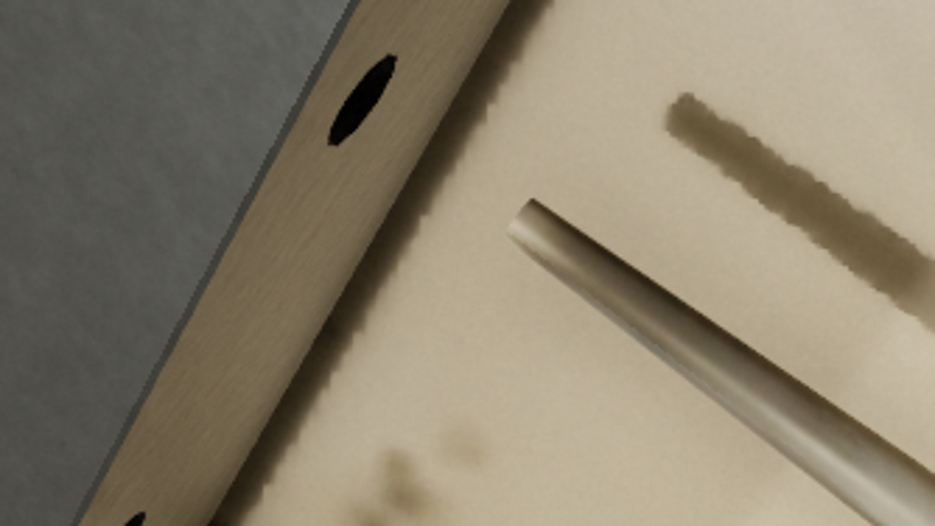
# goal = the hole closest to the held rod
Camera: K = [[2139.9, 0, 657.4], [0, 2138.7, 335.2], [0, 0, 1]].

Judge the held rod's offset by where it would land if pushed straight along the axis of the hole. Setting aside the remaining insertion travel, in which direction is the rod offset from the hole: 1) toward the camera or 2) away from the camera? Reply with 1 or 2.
2

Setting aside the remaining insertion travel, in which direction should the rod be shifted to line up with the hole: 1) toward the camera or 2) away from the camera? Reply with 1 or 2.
1

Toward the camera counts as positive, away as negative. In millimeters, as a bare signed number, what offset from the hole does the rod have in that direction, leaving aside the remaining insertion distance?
-2
